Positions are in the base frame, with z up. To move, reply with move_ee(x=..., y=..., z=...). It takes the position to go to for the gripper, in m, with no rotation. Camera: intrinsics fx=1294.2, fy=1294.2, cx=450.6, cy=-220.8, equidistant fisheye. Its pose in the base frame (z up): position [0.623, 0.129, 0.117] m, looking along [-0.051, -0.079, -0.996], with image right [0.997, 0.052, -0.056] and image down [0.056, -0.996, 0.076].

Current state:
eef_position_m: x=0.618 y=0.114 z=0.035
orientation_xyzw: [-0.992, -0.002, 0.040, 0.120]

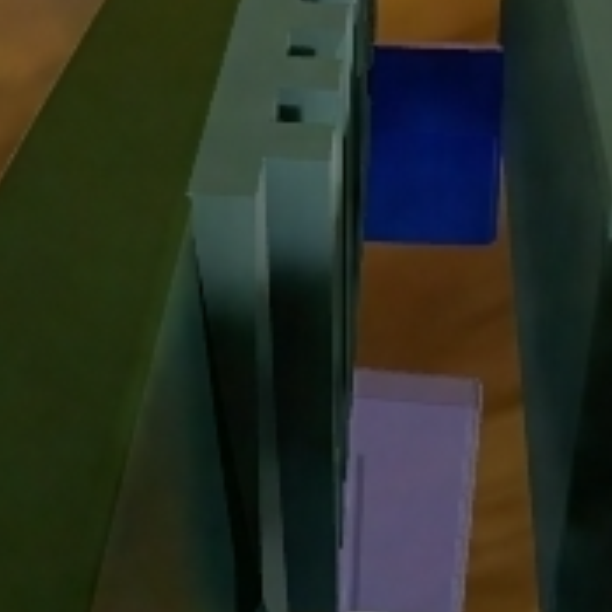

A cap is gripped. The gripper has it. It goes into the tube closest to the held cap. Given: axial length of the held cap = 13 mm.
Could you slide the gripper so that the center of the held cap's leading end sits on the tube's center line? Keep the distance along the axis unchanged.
move_ee(x=0.617, y=0.114, z=0.025)

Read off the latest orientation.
[-0.992, -0.002, 0.040, 0.120]
